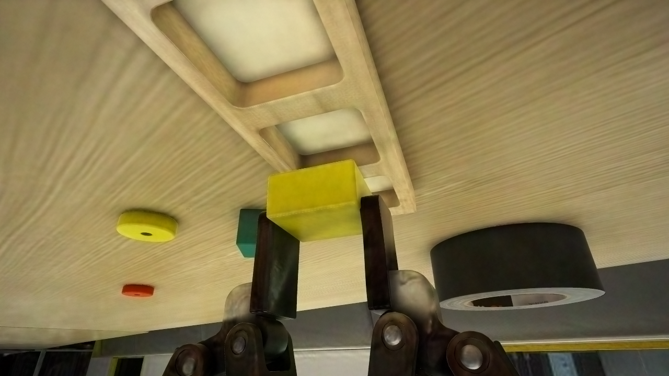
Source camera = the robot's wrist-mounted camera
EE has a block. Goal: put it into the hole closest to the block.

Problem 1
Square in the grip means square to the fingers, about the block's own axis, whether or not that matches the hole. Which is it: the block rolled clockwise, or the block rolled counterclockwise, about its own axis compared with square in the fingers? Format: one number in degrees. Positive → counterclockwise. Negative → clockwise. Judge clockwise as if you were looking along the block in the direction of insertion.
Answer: -2
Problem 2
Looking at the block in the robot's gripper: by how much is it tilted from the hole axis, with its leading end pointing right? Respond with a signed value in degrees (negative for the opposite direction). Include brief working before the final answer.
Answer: Leading end at (324, 185)
10 mm back along its center line: (324, 209)
If it were straight, that would be at (324, 209)
The difference has a component of 0.5 px right
At about 2.7 px/mm, that's 0.5 / 2.7 = 0.2 mm
Its tail end leans asin(0.2 / 10) = 1° that way, so its leading end points left
=> -1
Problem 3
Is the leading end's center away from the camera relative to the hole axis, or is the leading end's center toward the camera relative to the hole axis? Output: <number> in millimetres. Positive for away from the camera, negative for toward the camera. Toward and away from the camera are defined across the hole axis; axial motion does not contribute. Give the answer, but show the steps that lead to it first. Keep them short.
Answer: Leading end at (324, 185), hole at (323, 147)
Gap along the axis ≈ 16.1 mm
Pushed straight in, it lands at (324, 149)
Its miss has a component of 2.2 px away from the camera
Scale that way ≈ 1.38 px/mm
Offset = 2.2 / 1.38 = 1.6 mm
=> 1.6
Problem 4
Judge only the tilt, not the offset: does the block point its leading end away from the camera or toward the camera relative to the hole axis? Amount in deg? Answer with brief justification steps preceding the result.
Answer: If it were straight, the block would be seen about 63° from end-on
It's seen about 63° from end-on
Its tail end leans 63 - 63 = 0°
=> 0°
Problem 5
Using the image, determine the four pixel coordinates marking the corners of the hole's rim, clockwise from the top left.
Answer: (254, 130), (358, 105), (382, 162), (299, 177)
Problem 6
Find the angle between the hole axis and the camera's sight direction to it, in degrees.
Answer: 56°
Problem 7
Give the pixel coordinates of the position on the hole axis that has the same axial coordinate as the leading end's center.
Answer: (323, 183)
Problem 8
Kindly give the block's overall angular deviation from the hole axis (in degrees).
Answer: 1°
